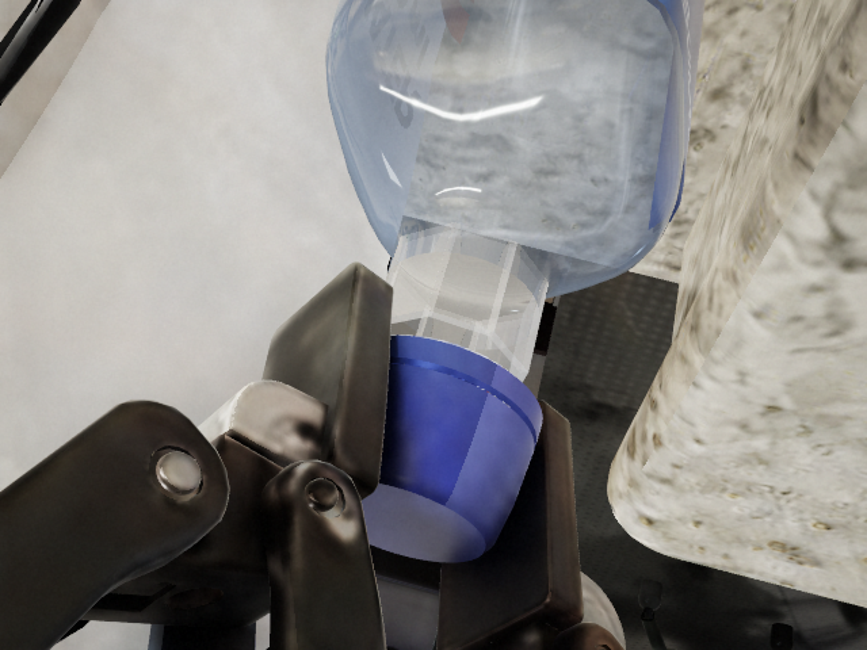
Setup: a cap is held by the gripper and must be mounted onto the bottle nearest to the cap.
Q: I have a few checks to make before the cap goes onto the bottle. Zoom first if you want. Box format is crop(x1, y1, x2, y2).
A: crop(240, 180, 630, 570)
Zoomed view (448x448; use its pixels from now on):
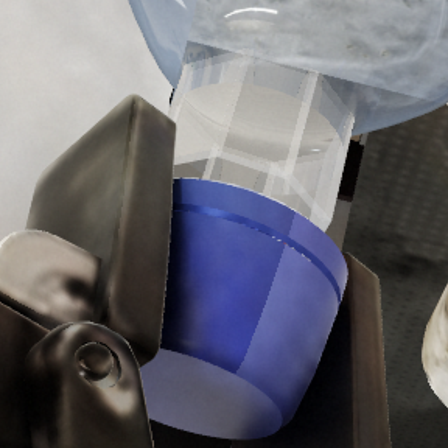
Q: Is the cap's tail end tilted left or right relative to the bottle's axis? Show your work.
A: Leading end at [229, 242]
20 mm back along its center line: [184, 382]
If it were straight, that would be at [189, 381]
The difference has a component of 4.8 px left
At about 8.34 px/mm, that's 4.8 / 8.34 = 0.6 mm
Its tail end leans asin(0.6 / 20) = 2° that way, so its leading end points right
Answer: Left
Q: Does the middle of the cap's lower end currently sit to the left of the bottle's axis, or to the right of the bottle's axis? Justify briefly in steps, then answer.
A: Leading end at [229, 242], bottle at [233, 211]
Gap along the axis ≈ 4.8 mm
Pushed straight on, it lands at [238, 212]
Its miss has a component of 4.7 px right
Scale that way ≈ 7.58 px/mm
Offset = 4.7 / 7.58 = 0.6 mm
Answer: Right
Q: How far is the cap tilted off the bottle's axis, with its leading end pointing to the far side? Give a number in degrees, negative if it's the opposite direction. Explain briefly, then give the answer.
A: Leading end at [229, 242]
20 mm back along its center line: [184, 382]
If it were straight, that would be at [189, 381]
The difference has a component of 2.9 px to the far side
At about 3.32 px/mm, that's 2.9 / 3.32 = 0.9 mm
Its tail end leans asin(0.9 / 20) = 3° that way, so its leading end points to the near side
Answer: -3
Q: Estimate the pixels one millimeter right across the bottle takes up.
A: 7.6
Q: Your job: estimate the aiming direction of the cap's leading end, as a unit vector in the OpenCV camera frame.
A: [0.28, -0.81, 0.52]
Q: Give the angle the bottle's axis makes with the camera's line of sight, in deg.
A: 58°
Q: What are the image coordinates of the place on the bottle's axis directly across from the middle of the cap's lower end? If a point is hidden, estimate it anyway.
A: [225, 241]
